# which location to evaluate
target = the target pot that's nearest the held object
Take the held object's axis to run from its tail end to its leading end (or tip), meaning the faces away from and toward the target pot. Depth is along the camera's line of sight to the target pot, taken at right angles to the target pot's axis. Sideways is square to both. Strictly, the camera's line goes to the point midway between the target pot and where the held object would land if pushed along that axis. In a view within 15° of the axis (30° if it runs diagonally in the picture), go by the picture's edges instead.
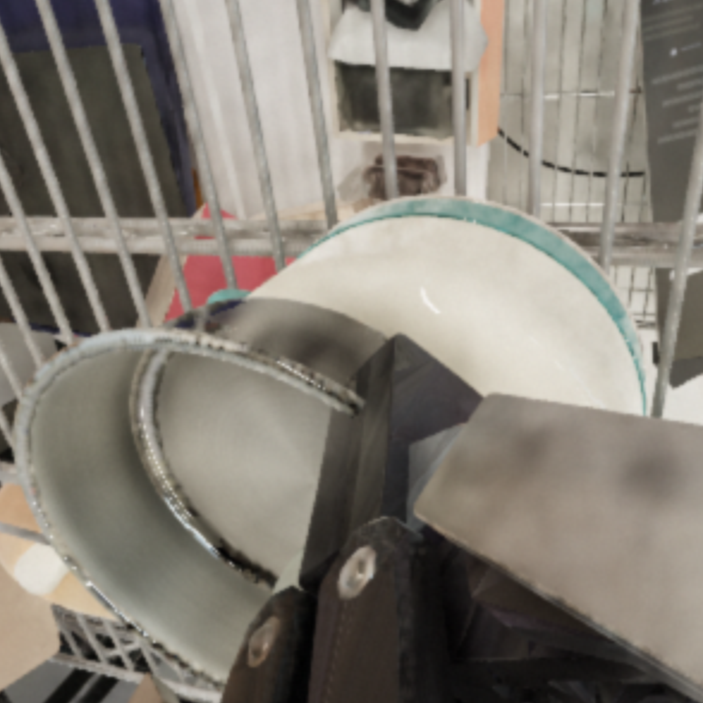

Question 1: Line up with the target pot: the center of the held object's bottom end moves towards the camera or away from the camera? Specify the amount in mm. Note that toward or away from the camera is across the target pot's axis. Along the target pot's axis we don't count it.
10.2 mm away
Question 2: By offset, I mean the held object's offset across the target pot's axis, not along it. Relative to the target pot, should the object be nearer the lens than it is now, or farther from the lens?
Farther
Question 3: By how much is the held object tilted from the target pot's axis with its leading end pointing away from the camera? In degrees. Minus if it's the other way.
-3.1
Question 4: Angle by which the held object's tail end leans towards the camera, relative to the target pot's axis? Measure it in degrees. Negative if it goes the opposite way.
-3.1
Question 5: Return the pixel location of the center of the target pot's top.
x=391, y=505
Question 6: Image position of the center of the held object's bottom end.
x=318, y=477
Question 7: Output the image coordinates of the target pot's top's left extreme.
x=200, y=396
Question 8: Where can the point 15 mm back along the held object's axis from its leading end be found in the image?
x=286, y=524
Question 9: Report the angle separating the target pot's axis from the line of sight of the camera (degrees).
44.9
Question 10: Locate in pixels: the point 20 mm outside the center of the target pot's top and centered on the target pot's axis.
x=363, y=563
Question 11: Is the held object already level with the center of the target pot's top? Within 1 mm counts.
no
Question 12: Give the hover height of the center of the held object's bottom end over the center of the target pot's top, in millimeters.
14.0
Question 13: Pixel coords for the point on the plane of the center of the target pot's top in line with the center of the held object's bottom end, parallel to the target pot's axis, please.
x=342, y=442
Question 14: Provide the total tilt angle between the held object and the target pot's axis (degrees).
3.1
